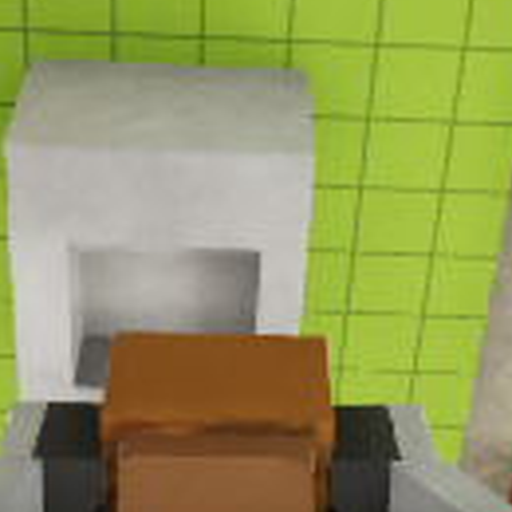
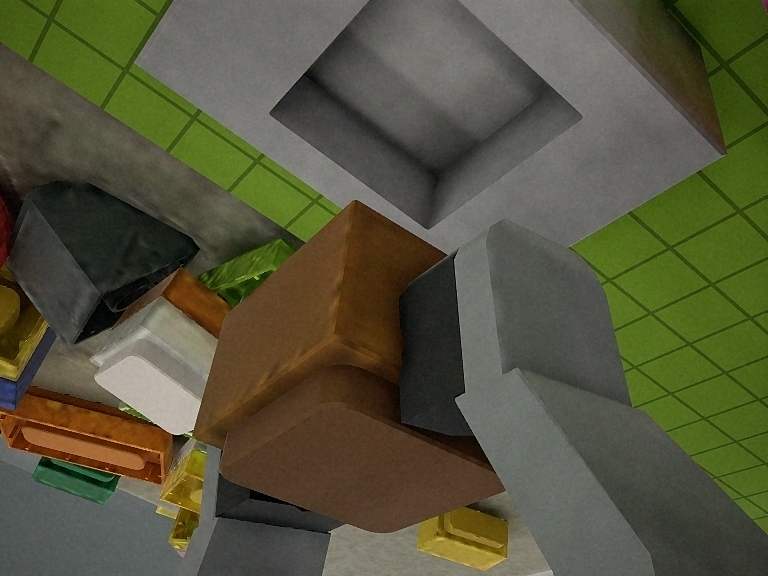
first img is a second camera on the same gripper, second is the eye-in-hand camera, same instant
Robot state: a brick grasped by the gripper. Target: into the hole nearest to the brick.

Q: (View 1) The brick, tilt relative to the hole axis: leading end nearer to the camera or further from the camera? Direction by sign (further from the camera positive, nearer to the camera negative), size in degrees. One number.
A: 5
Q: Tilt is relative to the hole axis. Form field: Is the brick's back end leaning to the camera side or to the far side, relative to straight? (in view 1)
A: The back end leans 5° to the camera side.
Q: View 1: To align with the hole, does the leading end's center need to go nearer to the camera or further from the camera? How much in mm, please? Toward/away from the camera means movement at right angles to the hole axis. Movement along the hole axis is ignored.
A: 6.9 mm further
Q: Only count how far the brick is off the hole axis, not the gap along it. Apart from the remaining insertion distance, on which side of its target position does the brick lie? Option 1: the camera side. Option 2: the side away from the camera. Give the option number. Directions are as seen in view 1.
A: 1
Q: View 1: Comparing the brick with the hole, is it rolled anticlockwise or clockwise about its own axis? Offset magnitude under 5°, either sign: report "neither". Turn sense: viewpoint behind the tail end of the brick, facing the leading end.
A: neither
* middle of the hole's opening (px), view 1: (163, 321)
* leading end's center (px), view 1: (218, 416)
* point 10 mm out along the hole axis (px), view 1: (159, 360)
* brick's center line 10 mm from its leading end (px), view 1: (217, 462)
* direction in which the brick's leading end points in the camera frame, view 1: [0.01, -0.41, 0.91]
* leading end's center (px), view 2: (380, 315)
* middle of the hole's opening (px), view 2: (420, 115)
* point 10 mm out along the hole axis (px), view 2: (411, 157)
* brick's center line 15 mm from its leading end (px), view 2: (369, 412)
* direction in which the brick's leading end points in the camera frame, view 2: [0.09, -0.78, 0.62]
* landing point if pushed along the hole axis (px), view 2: (408, 177)
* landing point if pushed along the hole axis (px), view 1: (222, 295)
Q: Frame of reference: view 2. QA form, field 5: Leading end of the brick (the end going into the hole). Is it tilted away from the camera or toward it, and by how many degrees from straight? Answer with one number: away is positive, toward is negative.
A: -2°
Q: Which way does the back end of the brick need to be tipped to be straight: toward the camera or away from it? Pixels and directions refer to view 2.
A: The back end needs to be tipped toward the camera.
